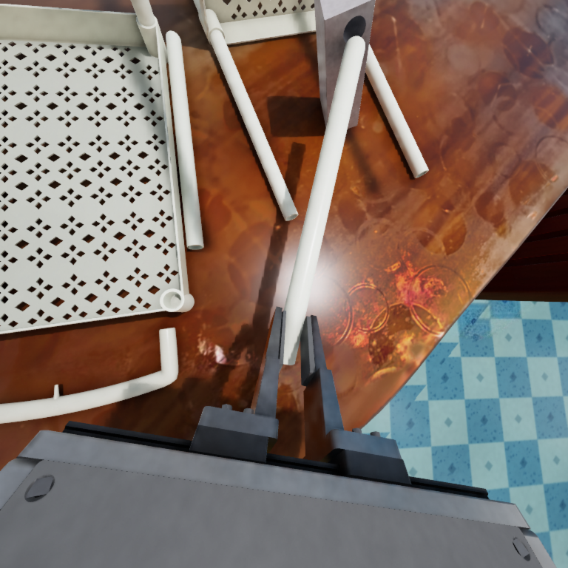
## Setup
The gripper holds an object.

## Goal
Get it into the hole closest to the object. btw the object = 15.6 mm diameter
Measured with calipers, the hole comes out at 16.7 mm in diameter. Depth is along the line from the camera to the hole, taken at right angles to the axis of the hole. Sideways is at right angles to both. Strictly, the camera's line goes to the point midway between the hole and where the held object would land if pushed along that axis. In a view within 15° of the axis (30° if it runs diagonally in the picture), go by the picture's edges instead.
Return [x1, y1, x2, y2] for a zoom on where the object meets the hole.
[280, 0, 430, 150]
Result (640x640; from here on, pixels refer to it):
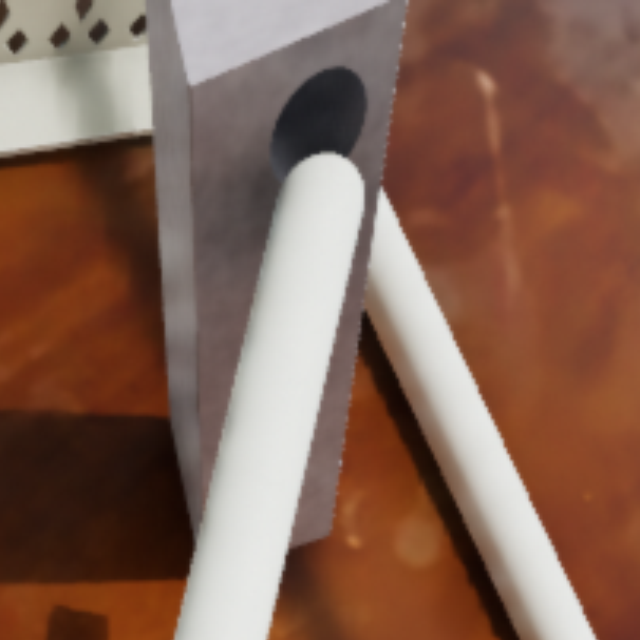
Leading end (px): (319, 205)
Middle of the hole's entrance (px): (317, 131)
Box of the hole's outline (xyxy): [269, 67, 366, 188]
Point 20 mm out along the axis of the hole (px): (340, 226)
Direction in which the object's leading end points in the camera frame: [0.23, -0.97, 0.09]
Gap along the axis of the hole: 9.3 mm
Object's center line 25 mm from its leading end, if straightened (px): (347, 324)

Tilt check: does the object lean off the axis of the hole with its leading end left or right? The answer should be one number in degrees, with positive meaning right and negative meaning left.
20

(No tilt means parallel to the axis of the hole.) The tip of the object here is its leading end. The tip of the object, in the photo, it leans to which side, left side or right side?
right

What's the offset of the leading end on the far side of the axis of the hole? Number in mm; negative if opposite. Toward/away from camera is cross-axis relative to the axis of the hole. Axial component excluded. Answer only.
3.9

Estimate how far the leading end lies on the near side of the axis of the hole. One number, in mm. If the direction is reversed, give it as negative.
-3.9
